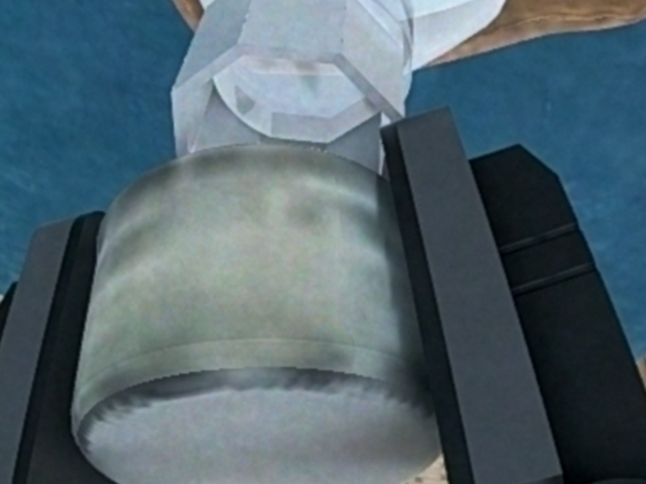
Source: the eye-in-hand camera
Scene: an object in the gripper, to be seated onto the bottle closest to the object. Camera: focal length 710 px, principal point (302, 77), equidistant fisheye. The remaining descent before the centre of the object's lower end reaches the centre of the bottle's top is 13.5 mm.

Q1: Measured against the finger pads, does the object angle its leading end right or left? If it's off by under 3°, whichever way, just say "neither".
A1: neither
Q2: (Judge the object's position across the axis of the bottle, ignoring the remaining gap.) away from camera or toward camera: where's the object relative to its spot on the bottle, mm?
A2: away from camera, 4.4 mm
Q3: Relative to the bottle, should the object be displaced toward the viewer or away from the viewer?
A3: Toward the viewer
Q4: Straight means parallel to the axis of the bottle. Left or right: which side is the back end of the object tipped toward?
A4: Right
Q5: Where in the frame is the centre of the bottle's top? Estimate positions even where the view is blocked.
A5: (284, 141)
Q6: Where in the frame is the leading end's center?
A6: (261, 263)
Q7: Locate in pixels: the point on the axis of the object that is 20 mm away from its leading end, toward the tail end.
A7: (264, 449)
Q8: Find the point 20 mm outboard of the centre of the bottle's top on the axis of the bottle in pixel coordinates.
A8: (257, 290)
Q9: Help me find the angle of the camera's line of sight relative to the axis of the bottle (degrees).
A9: 42°
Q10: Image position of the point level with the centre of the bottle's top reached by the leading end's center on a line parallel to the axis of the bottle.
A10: (278, 169)
